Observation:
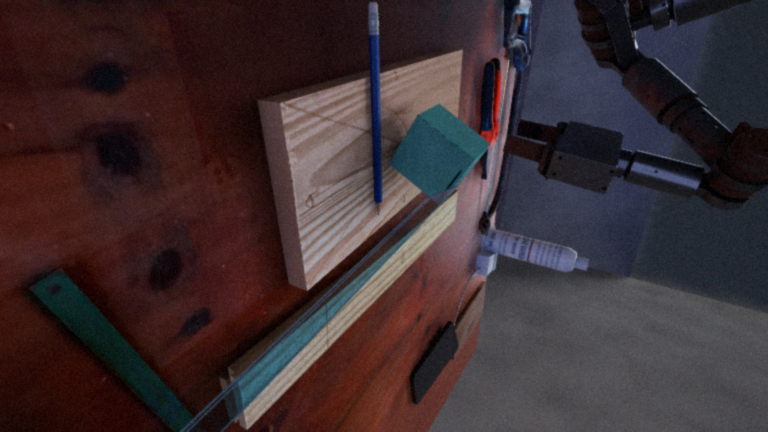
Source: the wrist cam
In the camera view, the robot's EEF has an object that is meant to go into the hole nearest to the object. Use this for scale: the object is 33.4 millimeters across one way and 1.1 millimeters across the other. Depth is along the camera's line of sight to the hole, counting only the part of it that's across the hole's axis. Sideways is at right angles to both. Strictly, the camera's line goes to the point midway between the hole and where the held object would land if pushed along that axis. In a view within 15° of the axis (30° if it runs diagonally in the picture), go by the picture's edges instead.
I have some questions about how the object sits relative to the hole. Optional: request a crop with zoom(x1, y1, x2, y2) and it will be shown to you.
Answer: zoom(380, 150, 500, 270)
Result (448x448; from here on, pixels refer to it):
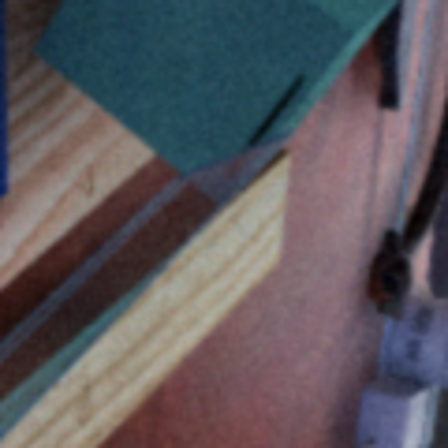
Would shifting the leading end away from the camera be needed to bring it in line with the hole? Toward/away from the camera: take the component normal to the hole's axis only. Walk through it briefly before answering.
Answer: Leading end at (234, 155), hole at (263, 128)
Gap along the axis ≈ 13.8 mm
Pushed straight in, it lands at (257, 132)
Its miss has a component of 7.5 px away from the camera
Scale that way ≈ 3.72 px/mm
Offset = 7.5 / 3.72 = 2.0 mm
Answer: No
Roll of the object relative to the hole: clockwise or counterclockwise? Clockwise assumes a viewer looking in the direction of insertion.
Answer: Clockwise
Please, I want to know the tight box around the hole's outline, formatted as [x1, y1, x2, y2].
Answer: [223, 73, 307, 179]
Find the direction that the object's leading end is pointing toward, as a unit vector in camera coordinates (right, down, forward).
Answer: [0.50, -0.43, 0.75]
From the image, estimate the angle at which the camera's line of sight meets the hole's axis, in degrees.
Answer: 31 deg
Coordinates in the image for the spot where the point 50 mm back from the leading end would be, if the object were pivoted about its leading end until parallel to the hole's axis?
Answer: (137, 248)
